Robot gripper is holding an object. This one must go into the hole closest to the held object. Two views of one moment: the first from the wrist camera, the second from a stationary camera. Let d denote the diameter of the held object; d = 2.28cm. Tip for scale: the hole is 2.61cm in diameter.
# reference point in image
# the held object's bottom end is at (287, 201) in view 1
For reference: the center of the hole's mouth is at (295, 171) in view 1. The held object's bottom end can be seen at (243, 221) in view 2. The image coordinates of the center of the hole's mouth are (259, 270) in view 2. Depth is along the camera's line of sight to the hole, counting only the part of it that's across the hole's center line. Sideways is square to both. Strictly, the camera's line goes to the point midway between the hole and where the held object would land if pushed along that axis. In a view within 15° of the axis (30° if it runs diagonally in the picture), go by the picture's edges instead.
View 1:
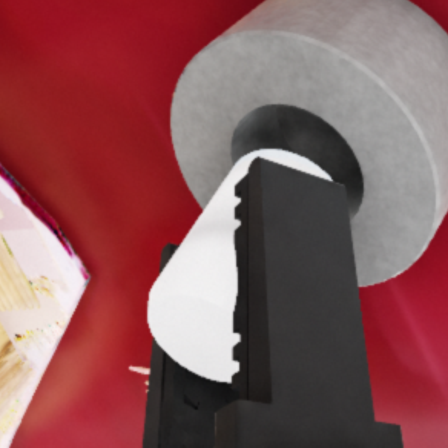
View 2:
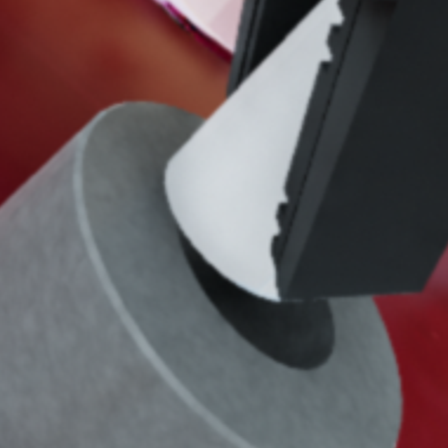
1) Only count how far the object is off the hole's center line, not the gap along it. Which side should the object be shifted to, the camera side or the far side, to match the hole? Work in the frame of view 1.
The camera side, 5.4 mm.

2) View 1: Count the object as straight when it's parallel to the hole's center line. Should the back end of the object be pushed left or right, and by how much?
Left, 6°
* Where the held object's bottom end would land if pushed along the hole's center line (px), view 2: (234, 229)
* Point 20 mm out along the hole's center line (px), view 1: (236, 240)
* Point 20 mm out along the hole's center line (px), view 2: (386, 167)
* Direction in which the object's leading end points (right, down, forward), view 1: [0.35, -0.60, 0.72]
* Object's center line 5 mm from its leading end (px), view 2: (270, 194)
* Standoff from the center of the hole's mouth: 1.6 mm
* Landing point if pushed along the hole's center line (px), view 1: (291, 196)
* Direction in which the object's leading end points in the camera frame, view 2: [-0.66, 0.66, 0.34]
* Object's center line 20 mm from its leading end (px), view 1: (238, 281)
